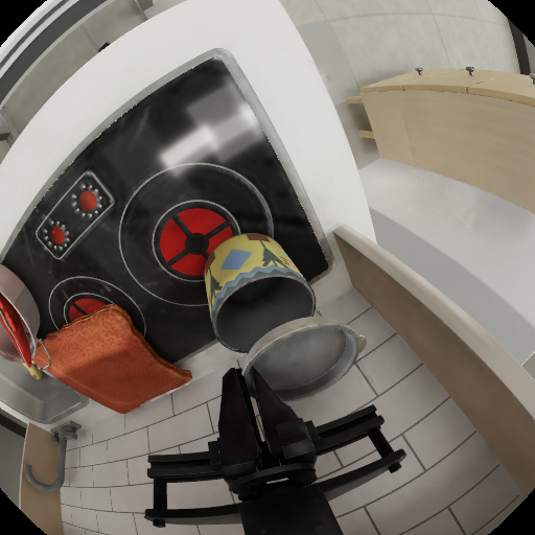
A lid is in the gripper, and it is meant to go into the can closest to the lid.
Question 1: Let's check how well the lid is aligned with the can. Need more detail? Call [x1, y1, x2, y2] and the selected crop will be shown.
[190, 250, 390, 450]
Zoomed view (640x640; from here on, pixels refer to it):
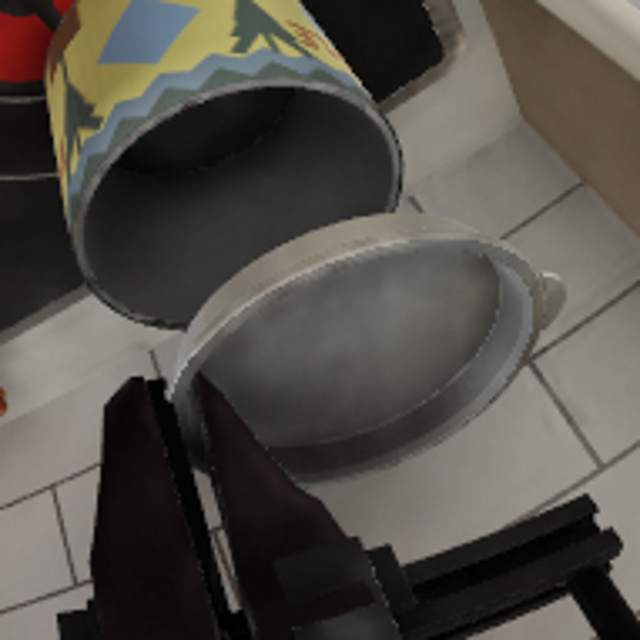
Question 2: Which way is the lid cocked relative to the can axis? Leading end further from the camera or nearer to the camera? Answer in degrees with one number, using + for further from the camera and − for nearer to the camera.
5
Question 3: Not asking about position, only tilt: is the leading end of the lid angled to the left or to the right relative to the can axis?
Right
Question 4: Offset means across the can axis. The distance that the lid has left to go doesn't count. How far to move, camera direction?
10 mm toward the camera.
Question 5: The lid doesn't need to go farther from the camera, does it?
No, it doesn't.
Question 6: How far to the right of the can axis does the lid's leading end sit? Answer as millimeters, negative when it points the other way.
7
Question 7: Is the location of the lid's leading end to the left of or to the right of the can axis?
Right
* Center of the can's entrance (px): [245, 222]
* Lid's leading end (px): [347, 342]
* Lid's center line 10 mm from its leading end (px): [367, 387]
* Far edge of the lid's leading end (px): [379, 418]
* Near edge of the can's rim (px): [189, 107]
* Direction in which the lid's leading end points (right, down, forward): [-0.24, -0.47, 0.85]
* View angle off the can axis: 48°
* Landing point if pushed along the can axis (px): [294, 237]
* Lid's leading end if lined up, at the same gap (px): [294, 333]
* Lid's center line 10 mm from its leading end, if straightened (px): [370, 389]
